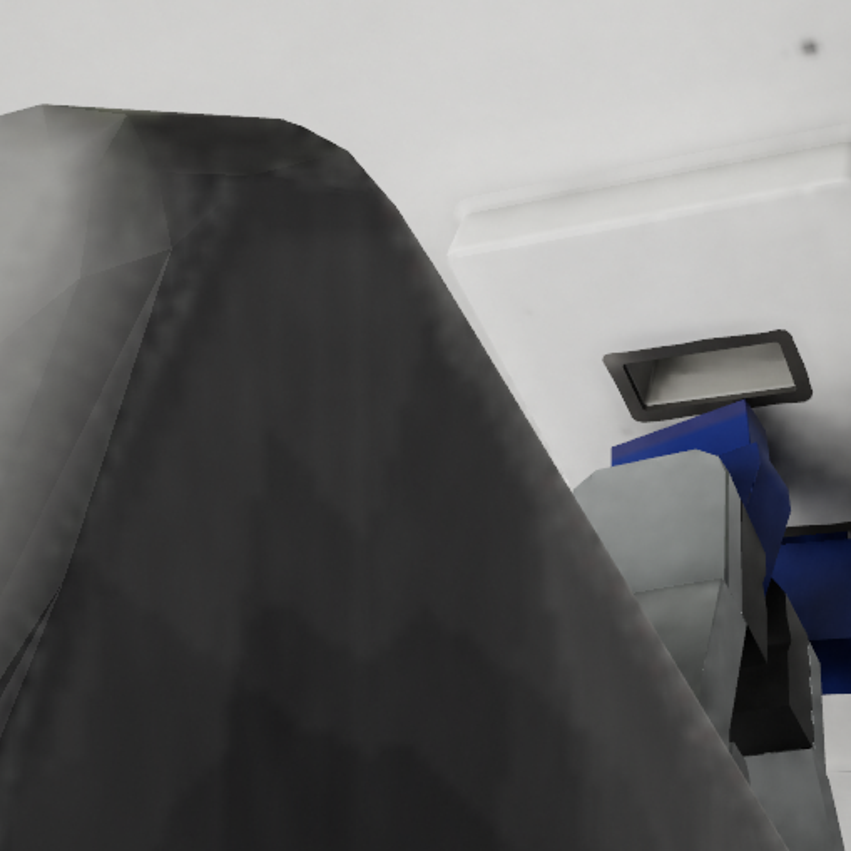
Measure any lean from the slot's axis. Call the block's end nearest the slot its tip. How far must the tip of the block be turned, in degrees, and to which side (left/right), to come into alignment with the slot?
11 degrees, right
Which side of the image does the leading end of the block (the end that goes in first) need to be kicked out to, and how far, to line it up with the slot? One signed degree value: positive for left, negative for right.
-11°
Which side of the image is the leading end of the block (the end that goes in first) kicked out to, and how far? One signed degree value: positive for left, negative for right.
11°
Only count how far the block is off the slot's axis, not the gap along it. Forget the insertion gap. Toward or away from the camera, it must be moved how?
Toward the camera
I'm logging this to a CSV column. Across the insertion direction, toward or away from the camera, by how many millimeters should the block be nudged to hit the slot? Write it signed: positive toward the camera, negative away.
8.5
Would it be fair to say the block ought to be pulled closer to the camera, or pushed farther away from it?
pulled
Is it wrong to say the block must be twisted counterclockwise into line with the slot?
Yes
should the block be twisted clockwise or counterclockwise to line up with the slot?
clockwise
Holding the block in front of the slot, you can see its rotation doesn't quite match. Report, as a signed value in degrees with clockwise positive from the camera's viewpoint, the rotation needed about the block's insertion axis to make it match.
+7 degrees
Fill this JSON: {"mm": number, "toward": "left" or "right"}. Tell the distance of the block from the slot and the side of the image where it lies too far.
{"mm": 1.1, "toward": "left"}
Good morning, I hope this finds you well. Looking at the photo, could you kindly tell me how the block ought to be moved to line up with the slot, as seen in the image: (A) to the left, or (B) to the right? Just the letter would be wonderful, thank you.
B
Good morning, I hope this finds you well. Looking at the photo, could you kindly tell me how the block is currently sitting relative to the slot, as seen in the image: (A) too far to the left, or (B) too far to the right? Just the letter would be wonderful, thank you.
A
